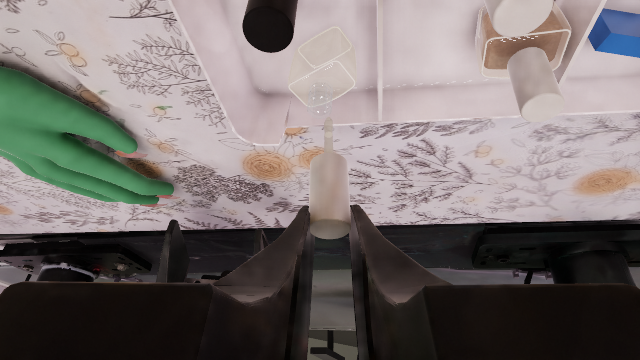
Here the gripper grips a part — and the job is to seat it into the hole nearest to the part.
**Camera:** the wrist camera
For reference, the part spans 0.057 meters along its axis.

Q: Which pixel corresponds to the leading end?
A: (328, 118)
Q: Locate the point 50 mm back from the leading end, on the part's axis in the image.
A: (329, 212)
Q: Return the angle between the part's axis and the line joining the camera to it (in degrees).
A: 44°
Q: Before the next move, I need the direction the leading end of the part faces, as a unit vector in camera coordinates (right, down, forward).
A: [0.00, -0.80, 0.60]
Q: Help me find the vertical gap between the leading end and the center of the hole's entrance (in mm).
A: 5 mm
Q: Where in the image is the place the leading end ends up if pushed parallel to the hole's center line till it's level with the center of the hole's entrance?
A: (328, 111)
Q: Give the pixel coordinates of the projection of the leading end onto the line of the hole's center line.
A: (318, 118)
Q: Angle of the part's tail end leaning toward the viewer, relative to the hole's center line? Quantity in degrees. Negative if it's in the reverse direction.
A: +4
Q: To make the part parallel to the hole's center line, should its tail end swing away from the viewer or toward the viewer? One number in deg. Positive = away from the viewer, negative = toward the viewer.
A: +4
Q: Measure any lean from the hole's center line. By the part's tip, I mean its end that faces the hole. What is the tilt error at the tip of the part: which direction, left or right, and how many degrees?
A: Left, 3°
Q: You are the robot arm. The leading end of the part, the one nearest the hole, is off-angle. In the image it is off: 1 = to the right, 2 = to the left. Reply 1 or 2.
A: 2
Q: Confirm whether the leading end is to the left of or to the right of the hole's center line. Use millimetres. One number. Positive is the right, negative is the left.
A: +4
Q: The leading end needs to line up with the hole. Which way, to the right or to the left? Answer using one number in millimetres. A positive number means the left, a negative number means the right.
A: +4
